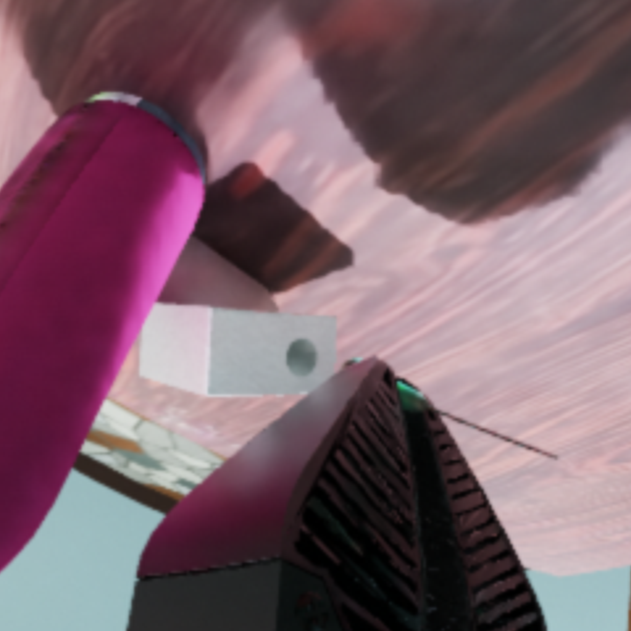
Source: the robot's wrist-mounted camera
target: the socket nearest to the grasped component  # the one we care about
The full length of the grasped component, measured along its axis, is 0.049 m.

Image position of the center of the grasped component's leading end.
(352, 373)
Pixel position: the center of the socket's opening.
(302, 357)
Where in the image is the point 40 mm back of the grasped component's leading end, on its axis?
(507, 440)
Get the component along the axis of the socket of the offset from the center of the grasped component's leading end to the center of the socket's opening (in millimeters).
22.8 mm
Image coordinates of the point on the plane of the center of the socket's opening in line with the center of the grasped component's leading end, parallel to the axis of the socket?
(283, 364)
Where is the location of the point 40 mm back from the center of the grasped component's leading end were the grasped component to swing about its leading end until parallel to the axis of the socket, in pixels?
(531, 389)
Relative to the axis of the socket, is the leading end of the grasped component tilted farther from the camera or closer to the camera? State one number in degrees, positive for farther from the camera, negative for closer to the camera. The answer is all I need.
6
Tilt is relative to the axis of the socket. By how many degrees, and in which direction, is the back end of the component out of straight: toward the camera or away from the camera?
6°, toward the camera
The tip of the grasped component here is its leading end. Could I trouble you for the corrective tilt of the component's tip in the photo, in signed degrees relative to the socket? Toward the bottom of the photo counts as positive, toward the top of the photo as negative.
+11°
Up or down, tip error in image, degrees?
Up 11°
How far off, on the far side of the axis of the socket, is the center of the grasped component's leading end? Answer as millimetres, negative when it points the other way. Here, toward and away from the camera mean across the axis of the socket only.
-5.0
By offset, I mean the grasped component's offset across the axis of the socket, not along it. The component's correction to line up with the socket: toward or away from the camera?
Away
